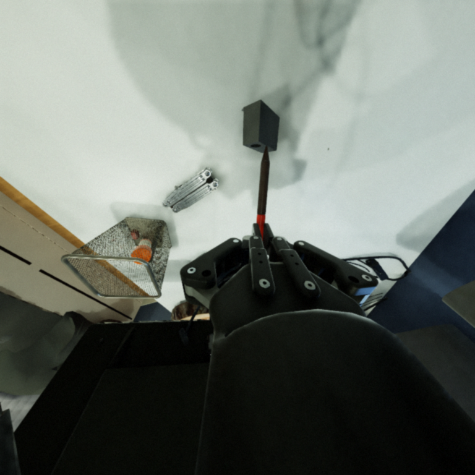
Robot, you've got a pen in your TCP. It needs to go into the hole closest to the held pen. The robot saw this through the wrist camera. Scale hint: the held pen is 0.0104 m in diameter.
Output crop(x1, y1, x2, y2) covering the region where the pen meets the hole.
crop(210, 110, 310, 210)
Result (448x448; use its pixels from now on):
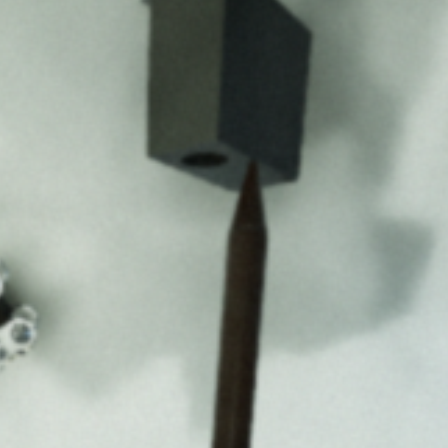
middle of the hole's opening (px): [204, 160]
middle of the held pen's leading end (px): [253, 162]
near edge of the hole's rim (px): [204, 152]
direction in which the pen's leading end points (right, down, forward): [0.05, -0.98, -0.18]
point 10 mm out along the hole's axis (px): [202, 205]
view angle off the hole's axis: 74.9°
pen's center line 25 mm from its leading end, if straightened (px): [245, 273]
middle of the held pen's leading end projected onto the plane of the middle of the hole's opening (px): [253, 158]

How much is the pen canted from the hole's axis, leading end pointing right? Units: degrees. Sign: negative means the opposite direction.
0.8

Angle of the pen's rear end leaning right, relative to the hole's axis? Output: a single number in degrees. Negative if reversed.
-0.8

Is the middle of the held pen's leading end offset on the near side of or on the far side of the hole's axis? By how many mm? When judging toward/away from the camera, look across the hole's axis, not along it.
Unclear from this view: probably between 6 mm to the near side and 4 mm to the far side. I'd look again from closer, or from another side.

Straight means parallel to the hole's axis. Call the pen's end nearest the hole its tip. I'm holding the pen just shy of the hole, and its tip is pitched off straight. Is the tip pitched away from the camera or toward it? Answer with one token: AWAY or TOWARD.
AWAY
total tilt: 8.6°
